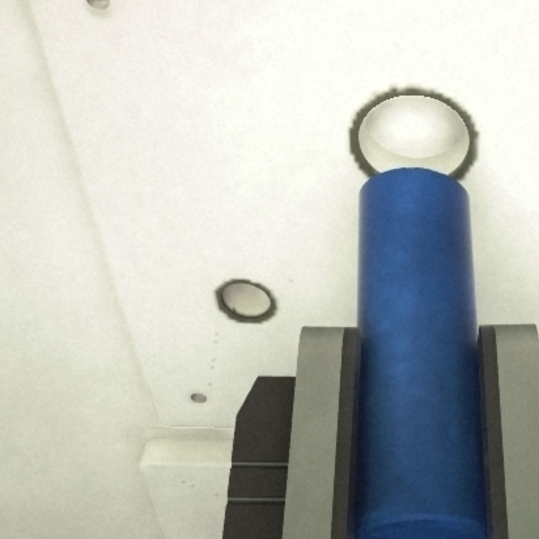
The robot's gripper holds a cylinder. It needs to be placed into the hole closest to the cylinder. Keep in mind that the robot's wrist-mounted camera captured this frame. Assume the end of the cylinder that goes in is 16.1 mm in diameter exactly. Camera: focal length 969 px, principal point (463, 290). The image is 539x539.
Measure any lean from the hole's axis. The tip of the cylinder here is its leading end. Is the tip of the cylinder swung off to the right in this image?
No.
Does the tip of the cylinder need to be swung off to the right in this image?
Yes.
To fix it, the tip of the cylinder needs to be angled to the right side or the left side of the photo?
It needs to be angled to the right side.
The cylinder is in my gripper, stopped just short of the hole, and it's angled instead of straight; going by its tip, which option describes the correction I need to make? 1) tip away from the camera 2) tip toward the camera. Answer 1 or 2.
1
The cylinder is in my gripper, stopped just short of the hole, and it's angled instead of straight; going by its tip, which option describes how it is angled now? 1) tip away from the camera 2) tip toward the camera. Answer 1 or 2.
2
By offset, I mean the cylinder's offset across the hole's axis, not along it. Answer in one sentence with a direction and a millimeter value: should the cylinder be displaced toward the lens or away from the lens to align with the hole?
It should be displaced 6.0 mm away from the lens.
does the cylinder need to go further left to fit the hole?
yes
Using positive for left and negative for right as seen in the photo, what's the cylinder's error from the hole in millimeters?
-0.8 mm
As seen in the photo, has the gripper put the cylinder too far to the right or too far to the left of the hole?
It has put it too far to the right.
